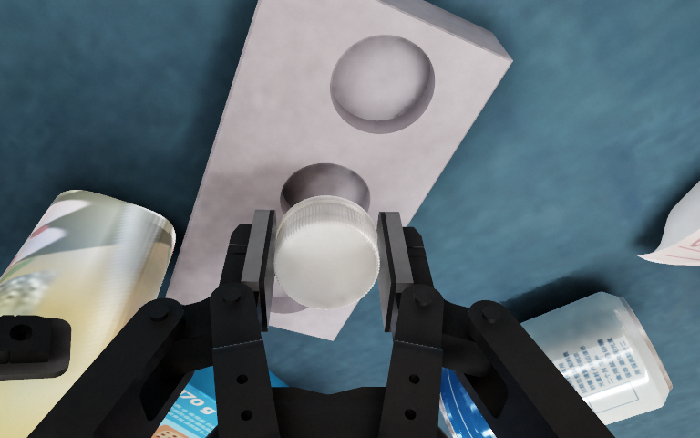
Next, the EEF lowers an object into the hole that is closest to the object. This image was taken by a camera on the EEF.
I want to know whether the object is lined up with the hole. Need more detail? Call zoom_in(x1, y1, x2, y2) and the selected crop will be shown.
zoom_in(230, 120, 450, 340)
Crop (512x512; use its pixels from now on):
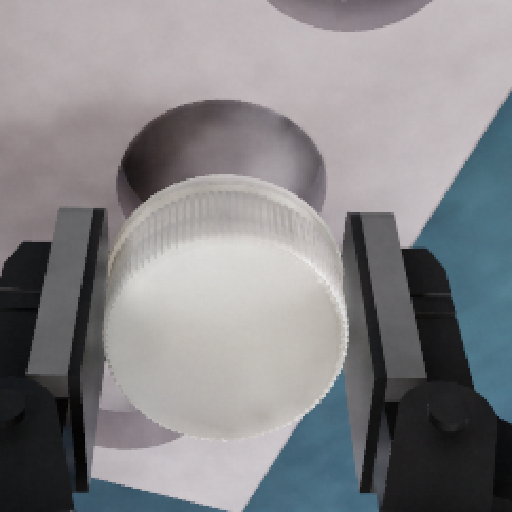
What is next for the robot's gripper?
Tilt the object's tail end 11° away from the camera, pivoting on its leading end. Shift the object 5.7 mm away from the camera. Then slide it straight in.
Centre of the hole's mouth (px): (222, 188)
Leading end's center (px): (224, 281)
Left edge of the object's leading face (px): (105, 283)
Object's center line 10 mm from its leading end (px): (225, 315)
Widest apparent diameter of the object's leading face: 237 px
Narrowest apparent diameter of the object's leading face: 205 px
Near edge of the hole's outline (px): (221, 98)
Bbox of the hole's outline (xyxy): [117, 100, 326, 268]
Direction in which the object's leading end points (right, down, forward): [-0.05, -0.46, 0.89]
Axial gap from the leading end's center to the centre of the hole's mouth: 31.9 mm
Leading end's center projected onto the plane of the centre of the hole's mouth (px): (223, 162)
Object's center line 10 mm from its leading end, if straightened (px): (225, 326)
